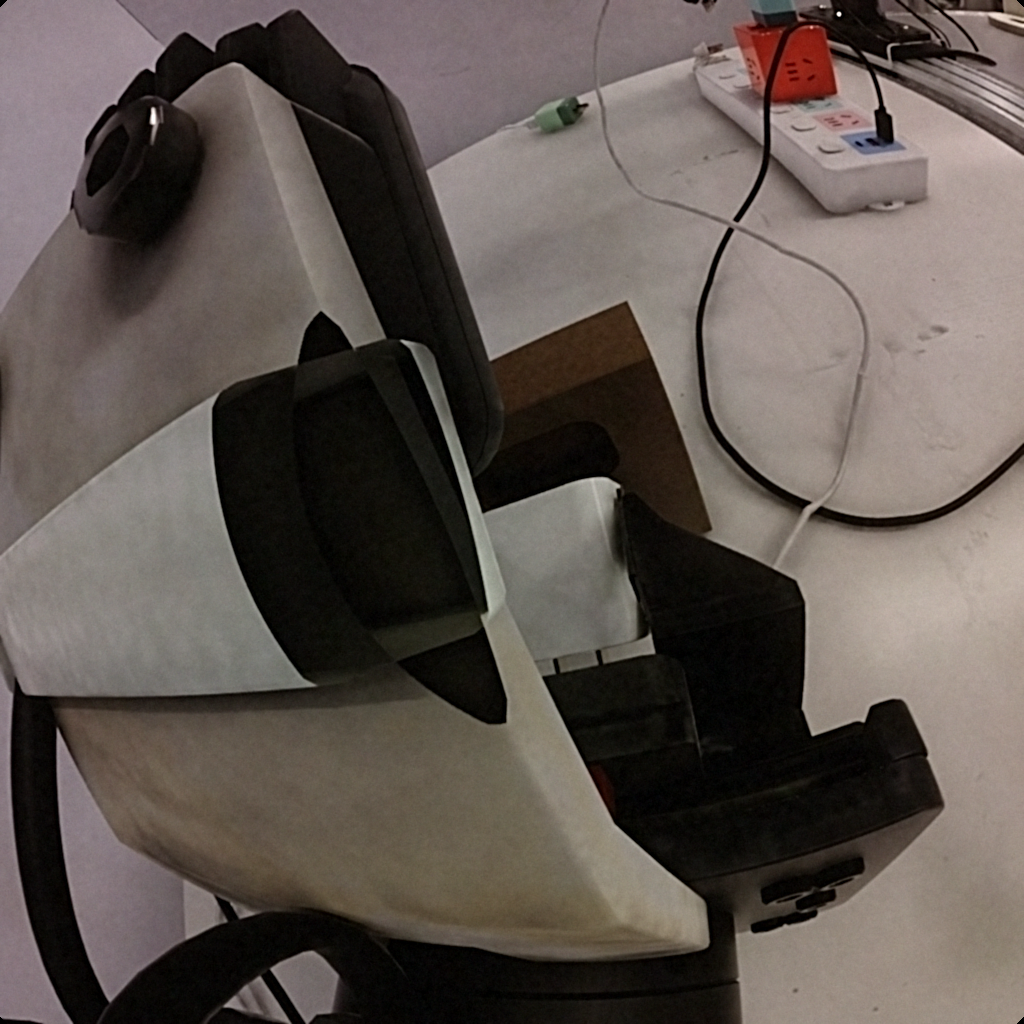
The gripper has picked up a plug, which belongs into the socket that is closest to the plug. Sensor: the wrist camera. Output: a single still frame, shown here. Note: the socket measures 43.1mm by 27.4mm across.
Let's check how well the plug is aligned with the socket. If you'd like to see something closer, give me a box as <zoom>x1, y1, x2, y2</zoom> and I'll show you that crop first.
<zoom>370, 410, 710, 750</zoom>
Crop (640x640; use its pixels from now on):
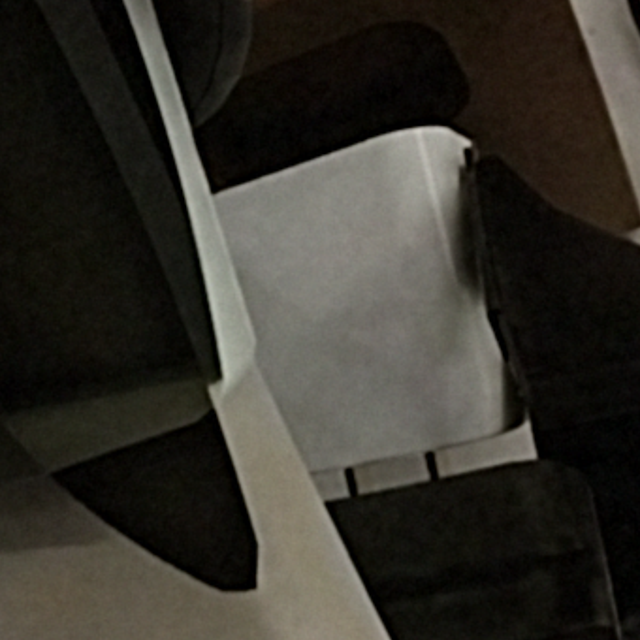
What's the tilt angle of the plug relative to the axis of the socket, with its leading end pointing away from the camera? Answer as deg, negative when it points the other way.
-20
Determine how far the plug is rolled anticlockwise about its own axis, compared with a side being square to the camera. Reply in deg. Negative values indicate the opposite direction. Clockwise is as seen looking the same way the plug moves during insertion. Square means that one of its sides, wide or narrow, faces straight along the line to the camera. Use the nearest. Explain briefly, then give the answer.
Across its leading end, its midline runs from [214, 218] to [460, 134]
Square to the camera, that would run from [195, 210] to [465, 146]
So it's rolled about 22° anticlockwise
Final answer: +22
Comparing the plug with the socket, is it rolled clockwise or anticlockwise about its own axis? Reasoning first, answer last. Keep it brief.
Across its leading end, its midline runs from [214, 218] to [460, 134]
Matched to the socket, that would run from [209, 217] to [462, 136]
So it's rolled about 4° anticlockwise
Final answer: Anticlockwise
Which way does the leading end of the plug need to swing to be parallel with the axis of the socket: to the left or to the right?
Right
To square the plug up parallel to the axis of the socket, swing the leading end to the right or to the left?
Right
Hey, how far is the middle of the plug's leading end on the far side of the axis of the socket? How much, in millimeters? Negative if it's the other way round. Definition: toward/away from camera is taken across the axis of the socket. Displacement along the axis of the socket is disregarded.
+8.1
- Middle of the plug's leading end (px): [330, 178]
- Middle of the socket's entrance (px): [322, 112]
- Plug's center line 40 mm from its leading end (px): [391, 438]
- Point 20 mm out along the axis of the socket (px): [339, 228]
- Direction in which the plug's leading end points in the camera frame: [-0.21, -0.95, 0.23]
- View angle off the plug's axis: 77 degrees
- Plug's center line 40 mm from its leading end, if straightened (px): [366, 431]
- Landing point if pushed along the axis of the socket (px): [325, 144]
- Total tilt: 20 degrees
